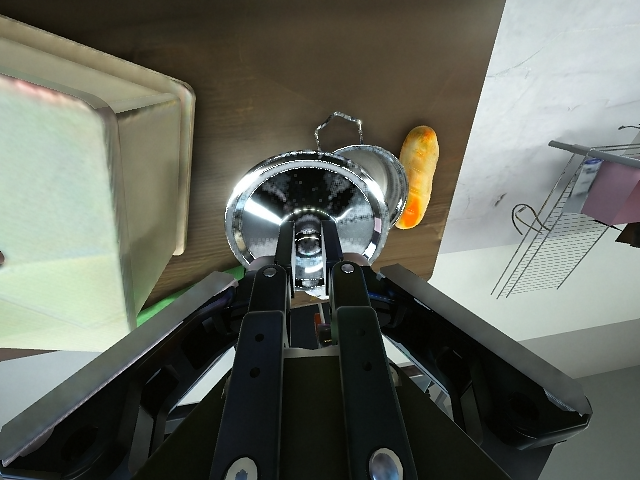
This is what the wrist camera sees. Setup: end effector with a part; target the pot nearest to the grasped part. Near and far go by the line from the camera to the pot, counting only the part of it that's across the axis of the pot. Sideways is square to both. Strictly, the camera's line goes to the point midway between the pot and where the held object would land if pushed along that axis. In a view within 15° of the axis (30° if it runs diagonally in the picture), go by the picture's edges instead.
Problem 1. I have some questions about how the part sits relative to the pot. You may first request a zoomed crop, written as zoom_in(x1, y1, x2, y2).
zoom_in(80, 0, 450, 370)
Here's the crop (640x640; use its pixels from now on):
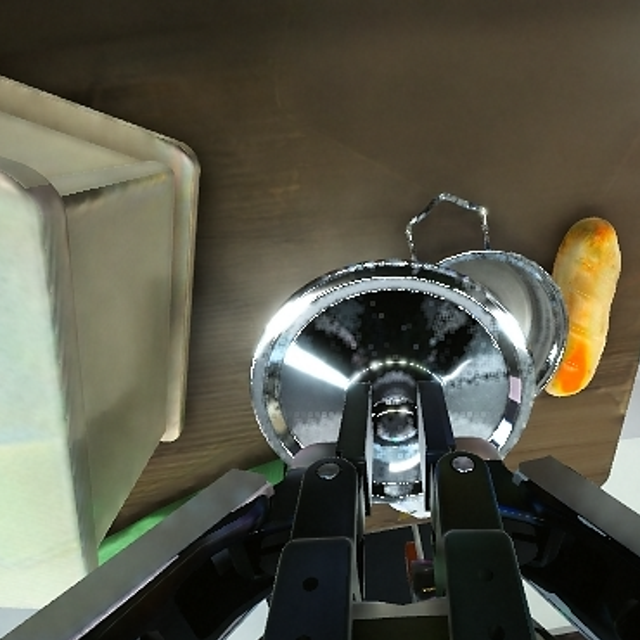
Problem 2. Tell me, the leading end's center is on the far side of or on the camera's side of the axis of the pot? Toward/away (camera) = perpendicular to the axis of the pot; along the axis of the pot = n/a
camera's side
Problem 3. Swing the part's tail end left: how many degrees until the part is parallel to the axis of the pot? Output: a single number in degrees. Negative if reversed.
-5
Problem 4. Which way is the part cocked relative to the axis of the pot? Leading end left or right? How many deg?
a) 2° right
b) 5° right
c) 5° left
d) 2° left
b
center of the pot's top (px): x=474, y=352
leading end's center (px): x=395, y=401
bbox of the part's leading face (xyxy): [271, 281, 515, 487]
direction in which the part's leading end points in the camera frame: [-0.06, -0.57, 0.82]
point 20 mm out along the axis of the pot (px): x=486, y=370
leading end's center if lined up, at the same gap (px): x=516, y=420
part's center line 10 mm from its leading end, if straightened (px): x=398, y=417
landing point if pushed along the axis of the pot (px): x=381, y=332
